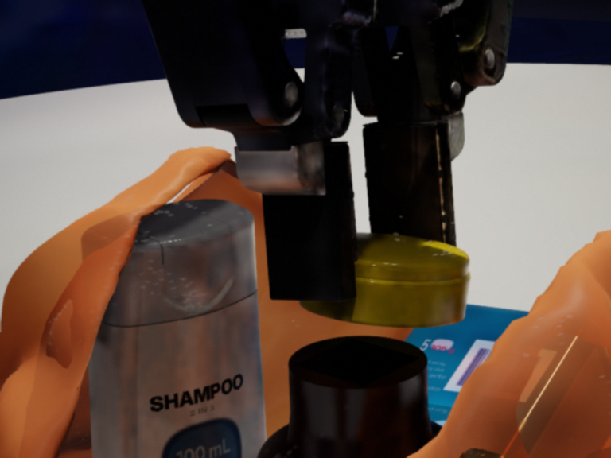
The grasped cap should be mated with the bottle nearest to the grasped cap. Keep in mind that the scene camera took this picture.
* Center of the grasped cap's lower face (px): x=382, y=308
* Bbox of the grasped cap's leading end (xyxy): [299, 290, 464, 327]
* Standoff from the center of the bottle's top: 7 mm
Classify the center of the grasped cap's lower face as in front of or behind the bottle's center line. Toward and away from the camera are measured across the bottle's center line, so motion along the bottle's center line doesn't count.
Behind
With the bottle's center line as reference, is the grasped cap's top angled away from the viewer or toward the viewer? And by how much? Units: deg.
Away, 9°
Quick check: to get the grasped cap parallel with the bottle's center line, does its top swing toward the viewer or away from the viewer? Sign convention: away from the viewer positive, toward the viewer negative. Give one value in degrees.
-9
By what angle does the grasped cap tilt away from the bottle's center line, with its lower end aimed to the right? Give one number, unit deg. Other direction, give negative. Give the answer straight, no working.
-6
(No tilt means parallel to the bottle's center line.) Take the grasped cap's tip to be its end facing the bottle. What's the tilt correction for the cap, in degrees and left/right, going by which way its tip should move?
6° right
